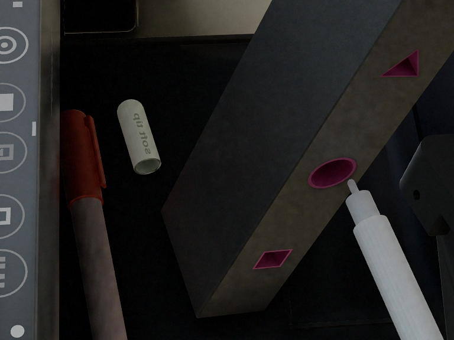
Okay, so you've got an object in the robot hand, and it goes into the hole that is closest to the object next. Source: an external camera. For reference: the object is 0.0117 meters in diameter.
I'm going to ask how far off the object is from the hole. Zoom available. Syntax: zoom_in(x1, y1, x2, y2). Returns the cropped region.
zoom_in(260, 130, 440, 310)
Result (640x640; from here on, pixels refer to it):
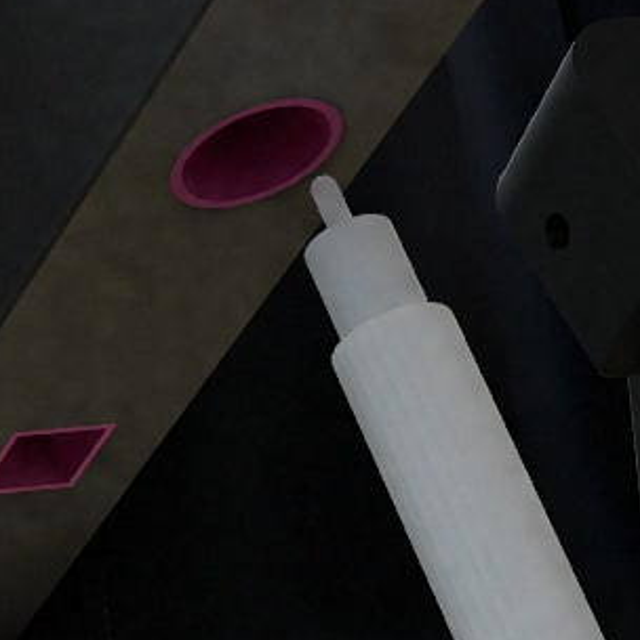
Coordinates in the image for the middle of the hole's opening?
(256, 154)
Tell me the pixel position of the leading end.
(319, 177)
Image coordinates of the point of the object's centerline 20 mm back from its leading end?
(400, 357)
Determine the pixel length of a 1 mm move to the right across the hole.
10.8
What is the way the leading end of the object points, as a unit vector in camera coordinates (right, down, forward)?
[-0.31, -0.81, 0.50]
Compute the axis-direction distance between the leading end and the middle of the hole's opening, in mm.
3.8
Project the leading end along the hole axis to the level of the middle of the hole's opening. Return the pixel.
(304, 145)
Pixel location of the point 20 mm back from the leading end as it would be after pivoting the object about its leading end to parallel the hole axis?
(399, 355)
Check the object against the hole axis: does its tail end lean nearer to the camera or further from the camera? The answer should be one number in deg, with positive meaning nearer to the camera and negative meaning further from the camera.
-1.2
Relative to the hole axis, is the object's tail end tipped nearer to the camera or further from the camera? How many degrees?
1.2° further
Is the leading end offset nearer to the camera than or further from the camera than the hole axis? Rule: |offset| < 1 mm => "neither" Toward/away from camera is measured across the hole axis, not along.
further
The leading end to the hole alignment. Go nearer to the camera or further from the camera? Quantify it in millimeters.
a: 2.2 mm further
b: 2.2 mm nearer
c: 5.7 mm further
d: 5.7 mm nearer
b
